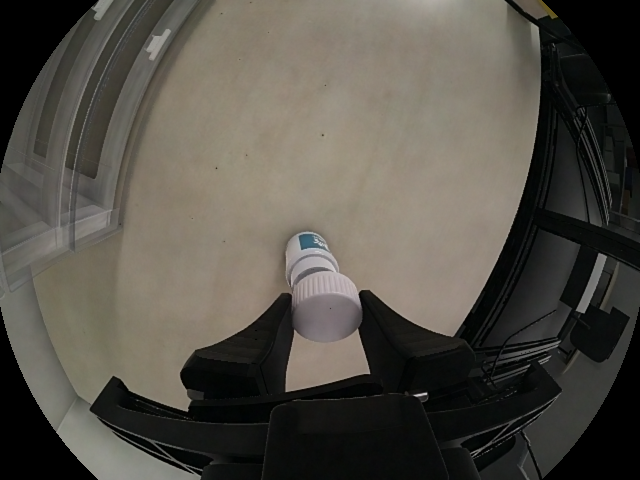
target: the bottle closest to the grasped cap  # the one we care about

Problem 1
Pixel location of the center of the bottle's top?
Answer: (317, 289)

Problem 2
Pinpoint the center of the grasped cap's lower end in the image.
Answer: (324, 298)

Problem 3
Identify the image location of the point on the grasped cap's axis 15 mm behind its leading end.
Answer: (326, 316)

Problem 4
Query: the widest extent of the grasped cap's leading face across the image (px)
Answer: 65 px

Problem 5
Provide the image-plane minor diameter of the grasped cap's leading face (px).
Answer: 50 px

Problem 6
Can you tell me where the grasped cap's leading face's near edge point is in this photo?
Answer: (316, 271)

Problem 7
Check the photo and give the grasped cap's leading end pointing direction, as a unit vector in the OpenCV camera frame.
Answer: [-0.05, -0.41, 0.91]

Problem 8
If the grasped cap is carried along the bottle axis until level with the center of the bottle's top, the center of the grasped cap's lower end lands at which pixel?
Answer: (320, 284)

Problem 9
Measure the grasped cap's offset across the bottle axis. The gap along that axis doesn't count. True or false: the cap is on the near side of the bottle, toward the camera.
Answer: True

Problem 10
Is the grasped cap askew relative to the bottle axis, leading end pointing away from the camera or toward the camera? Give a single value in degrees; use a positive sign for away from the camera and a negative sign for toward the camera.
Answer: -5

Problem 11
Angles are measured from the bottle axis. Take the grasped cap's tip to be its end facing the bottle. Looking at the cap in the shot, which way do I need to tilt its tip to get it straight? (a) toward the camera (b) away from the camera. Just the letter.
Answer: b

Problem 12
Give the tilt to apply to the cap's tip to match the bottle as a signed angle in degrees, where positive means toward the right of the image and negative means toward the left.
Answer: -7°

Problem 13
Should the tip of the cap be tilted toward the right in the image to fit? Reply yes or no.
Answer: no
